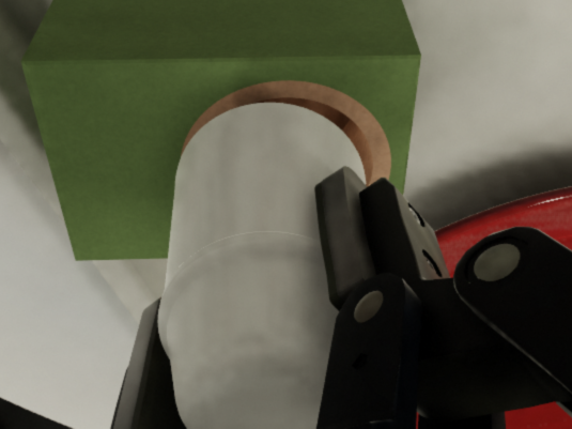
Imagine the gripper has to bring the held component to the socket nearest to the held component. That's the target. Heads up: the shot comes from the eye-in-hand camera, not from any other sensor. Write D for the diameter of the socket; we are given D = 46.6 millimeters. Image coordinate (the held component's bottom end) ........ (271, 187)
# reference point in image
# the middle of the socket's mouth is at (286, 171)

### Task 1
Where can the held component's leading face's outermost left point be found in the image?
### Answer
(176, 189)
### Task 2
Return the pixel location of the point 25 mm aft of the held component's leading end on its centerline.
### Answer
(269, 249)
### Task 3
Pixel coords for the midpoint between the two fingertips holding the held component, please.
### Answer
(269, 260)
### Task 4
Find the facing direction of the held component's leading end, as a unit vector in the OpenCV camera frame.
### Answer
[-0.02, -0.50, 0.87]
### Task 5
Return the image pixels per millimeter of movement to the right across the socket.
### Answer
3.7
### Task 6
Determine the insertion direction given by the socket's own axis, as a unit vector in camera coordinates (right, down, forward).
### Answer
[-0.04, -0.63, 0.78]
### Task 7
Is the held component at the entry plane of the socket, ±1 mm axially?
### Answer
No
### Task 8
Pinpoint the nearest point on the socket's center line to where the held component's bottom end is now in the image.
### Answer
(288, 215)
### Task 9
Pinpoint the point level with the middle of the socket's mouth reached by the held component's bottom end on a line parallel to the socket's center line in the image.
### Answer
(270, 144)
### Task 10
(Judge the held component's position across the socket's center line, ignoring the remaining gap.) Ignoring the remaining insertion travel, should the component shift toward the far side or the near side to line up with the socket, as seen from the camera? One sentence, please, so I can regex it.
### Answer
It should shift toward the far side.
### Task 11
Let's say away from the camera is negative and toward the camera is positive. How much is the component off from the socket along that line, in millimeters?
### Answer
+9.1 mm
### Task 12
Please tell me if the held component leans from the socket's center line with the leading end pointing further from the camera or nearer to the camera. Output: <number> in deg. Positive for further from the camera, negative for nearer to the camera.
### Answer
9
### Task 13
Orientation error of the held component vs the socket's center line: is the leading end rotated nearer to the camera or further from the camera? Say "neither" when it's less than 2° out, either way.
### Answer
Further
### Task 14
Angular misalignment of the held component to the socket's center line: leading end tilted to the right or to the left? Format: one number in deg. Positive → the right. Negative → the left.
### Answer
1
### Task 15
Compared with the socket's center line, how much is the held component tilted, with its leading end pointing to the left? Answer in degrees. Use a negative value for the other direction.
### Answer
-1
